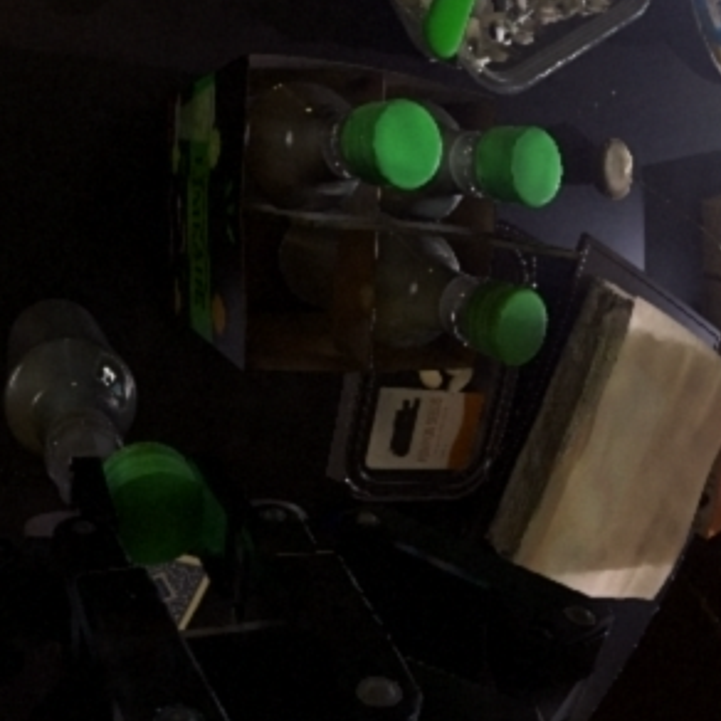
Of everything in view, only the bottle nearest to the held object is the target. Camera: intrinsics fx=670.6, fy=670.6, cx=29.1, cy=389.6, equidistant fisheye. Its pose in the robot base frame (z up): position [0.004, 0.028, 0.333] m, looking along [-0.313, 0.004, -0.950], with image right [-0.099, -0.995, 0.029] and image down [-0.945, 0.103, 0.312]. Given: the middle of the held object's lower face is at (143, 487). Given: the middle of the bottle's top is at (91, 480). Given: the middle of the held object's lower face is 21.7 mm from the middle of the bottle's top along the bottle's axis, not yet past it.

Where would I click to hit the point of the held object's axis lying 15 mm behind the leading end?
(154, 516)
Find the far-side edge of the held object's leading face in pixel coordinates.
(155, 527)
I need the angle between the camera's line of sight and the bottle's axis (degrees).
27 deg
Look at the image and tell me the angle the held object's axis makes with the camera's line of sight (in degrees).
28 deg
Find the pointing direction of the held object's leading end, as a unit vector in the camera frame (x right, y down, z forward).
[-0.02, -0.31, 0.95]
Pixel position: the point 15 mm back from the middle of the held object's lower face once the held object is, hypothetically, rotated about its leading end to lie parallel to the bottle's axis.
(155, 516)
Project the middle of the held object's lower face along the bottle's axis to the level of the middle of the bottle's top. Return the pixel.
(129, 453)
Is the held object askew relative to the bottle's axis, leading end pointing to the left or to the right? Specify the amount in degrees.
0 deg
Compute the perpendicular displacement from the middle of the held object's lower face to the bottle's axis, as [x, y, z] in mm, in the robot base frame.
[-7.2, 11.2, 0.0]
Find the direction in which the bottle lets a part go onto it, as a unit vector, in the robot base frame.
[0.00, 0.00, -1.00]
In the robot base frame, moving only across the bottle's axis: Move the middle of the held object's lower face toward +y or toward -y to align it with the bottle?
+y
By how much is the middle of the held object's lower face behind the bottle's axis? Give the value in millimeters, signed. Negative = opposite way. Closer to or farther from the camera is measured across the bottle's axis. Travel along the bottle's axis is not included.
-4.4
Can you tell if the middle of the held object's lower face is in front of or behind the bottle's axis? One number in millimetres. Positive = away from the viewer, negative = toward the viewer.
-4.4
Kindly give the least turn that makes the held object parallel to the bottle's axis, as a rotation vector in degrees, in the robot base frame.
[0, 0, 0]
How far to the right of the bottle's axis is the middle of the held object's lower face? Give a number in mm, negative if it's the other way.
12.6
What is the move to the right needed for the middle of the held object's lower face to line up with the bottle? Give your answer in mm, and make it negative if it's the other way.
-12.6
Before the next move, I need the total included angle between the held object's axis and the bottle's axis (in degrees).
0 deg
